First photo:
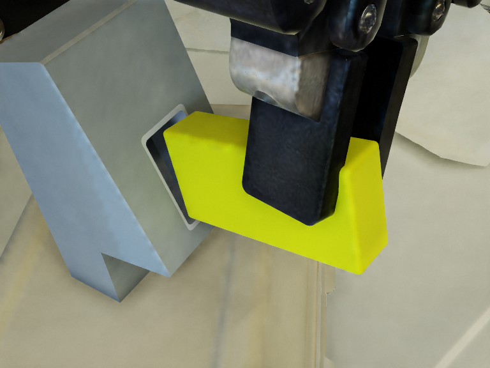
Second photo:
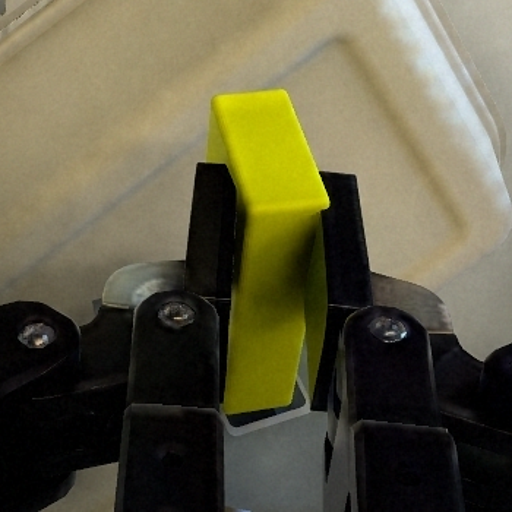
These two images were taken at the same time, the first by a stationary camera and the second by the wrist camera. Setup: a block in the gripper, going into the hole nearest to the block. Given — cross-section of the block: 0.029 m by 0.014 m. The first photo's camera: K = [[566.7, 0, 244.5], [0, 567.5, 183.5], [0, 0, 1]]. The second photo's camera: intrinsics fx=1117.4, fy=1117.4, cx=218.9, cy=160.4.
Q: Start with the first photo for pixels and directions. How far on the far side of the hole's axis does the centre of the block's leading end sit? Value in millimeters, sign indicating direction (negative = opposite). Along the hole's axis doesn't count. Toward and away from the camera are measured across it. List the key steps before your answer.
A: The first photo: leading end at (191, 164), hole at (186, 168)
The second photo: leading end at (240, 352), hole at (241, 352)
Let g be the gap along the axis, d the offset away from the first photo's camera, and s the offset downward in the first photo
s ≈ -1.5 mm
In the first photo it looks 1.3 mm out along the axis: 0.69 g + 0.72 d = 1.3
In the second photo it looks 0.0 mm across the axis (right is positive): -0.95 d + 0.3 s = 0.0
Solving: g = 2.4 mm, d = -0.5 mm
Answer: -0.5
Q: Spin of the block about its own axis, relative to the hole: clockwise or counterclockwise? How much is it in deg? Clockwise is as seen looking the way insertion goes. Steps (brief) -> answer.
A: Across its leading end, its midline runs from (178, 119) to (203, 205)
Matched to the hole, that would run from (172, 123) to (208, 201)
So it's rolled about 9° clockwise
Answer: Clockwise, 9°
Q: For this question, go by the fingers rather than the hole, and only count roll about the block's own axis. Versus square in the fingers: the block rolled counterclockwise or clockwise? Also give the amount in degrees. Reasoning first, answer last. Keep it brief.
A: Across its leading end, its midline runs from (178, 119) to (203, 205)
Square in the fingers, that would run from (187, 115) to (194, 211)
So it's rolled about 15° counterclockwise
Answer: Counterclockwise, 15°
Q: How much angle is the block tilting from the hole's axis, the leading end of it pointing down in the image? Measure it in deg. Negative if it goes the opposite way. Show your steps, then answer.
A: Leading end at (191, 164)
50 mm back along its center line: (338, 202)
If it were straight, that would be at (339, 189)
The difference has a component of 13.1 px down in the image
At about 4.29 px/mm, that's 13.1 / 4.29 = 3.1 mm
Its tail end leans asin(3.1 / 50) = 4° that way, so its leading end points up in the image
Answer: -4
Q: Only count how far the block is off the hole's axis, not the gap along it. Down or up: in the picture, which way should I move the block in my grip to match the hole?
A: down
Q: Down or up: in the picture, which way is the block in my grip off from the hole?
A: up
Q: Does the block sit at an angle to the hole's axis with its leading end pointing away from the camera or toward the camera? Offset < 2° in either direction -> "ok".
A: ok
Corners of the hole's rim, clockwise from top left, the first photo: (144, 142), (182, 108), (221, 191), (189, 226)
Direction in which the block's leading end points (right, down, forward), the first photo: [-0.75, -0.20, 0.63]
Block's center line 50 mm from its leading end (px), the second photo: (263, 179)
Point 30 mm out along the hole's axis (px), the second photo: (252, 264)
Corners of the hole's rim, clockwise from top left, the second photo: (178, 304), (249, 284), (308, 405), (231, 429)
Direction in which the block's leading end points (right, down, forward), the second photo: [-0.07, 0.72, 0.69]
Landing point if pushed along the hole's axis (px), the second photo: (240, 359)
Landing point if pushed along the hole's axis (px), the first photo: (185, 163)
